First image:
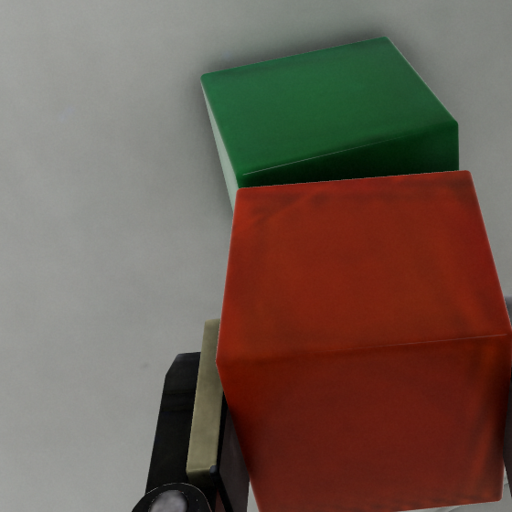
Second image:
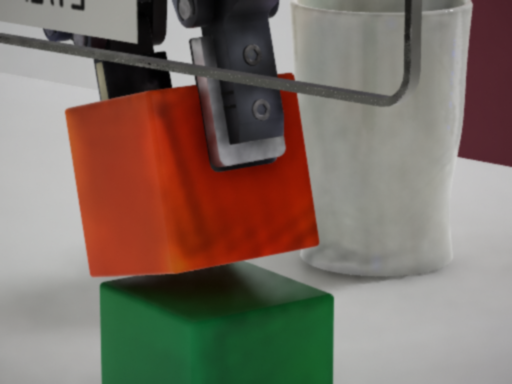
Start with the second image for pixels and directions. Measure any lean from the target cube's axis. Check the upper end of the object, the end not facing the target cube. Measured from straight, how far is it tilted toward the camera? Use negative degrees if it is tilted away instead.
-12°

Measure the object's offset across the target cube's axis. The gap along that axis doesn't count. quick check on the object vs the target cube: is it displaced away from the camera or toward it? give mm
away from the camera, 0.8 mm

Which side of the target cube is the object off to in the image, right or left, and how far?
Left, 3.3 mm

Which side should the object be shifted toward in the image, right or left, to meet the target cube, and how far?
Right, 3.3 mm

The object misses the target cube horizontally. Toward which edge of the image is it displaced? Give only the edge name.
left

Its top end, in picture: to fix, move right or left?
right

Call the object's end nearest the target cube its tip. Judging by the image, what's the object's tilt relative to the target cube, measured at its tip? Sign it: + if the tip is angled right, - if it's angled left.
8°
